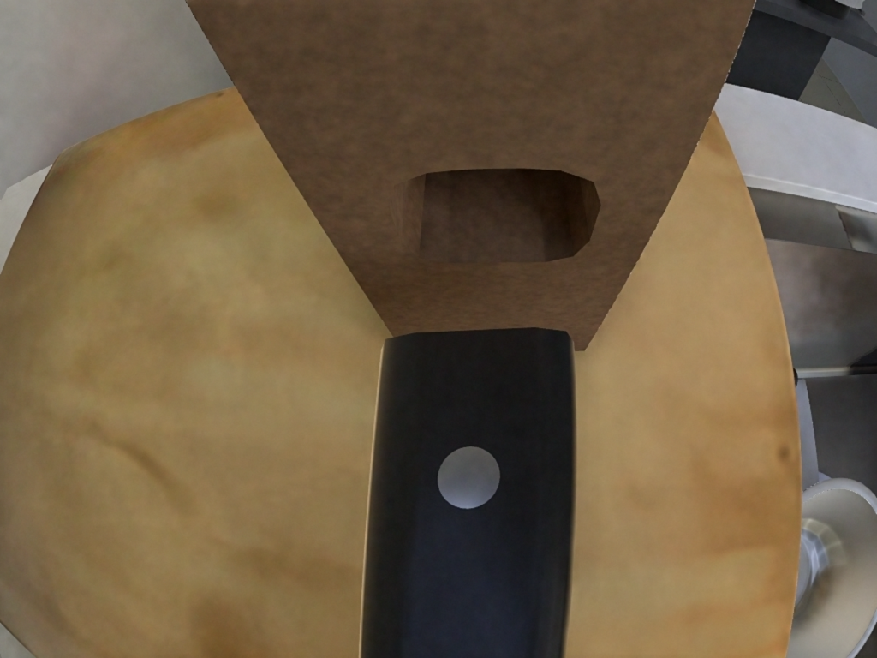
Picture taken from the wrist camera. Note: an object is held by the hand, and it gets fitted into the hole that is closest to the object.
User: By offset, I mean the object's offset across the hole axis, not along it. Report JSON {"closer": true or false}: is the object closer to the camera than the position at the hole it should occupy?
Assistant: {"closer": false}

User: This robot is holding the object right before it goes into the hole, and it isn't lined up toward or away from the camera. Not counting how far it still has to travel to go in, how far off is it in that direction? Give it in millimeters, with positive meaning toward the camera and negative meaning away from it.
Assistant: -9.4 mm

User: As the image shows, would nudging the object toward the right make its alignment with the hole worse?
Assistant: No

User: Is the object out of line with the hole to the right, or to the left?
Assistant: left

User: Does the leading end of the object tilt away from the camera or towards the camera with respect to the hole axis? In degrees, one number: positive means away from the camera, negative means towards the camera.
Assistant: +1
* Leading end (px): (478, 351)
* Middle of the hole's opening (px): (495, 222)
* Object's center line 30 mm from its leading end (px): (471, 567)
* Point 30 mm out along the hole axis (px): (495, 448)
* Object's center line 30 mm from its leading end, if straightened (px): (471, 567)
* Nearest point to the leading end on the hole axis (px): (496, 328)
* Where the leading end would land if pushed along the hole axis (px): (479, 257)
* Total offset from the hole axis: 9.8 mm
